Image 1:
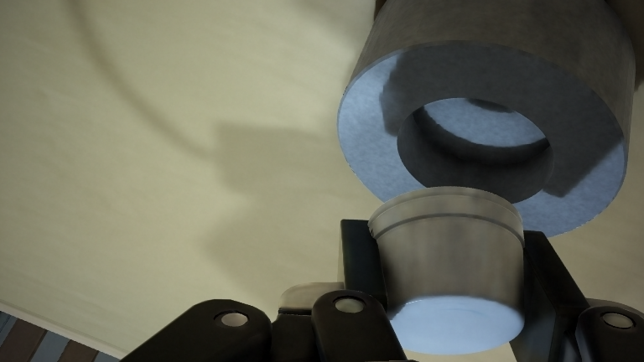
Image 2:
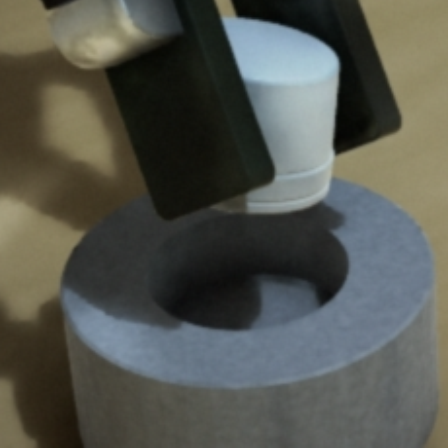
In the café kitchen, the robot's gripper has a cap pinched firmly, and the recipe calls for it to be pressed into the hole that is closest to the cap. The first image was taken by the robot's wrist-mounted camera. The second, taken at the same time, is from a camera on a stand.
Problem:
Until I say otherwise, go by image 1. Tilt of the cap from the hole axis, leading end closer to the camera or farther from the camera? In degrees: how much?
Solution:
Closer, 5°
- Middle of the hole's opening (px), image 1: [473, 155]
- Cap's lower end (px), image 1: [443, 227]
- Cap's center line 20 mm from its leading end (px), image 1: [448, 313]
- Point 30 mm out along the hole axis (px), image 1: [446, 260]
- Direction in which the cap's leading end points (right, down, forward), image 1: [0.04, -0.83, 0.56]
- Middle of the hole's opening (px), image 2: [246, 268]
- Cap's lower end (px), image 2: [233, 174]
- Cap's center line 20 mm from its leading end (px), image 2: [250, 64]
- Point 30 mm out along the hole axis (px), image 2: [234, 123]
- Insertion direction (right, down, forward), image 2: [0.06, 0.84, 0.54]
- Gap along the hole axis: 21.4 mm
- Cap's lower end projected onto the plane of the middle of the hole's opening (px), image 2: [242, 276]
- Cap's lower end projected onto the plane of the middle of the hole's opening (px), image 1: [462, 155]
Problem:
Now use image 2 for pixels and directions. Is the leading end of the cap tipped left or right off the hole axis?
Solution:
Left
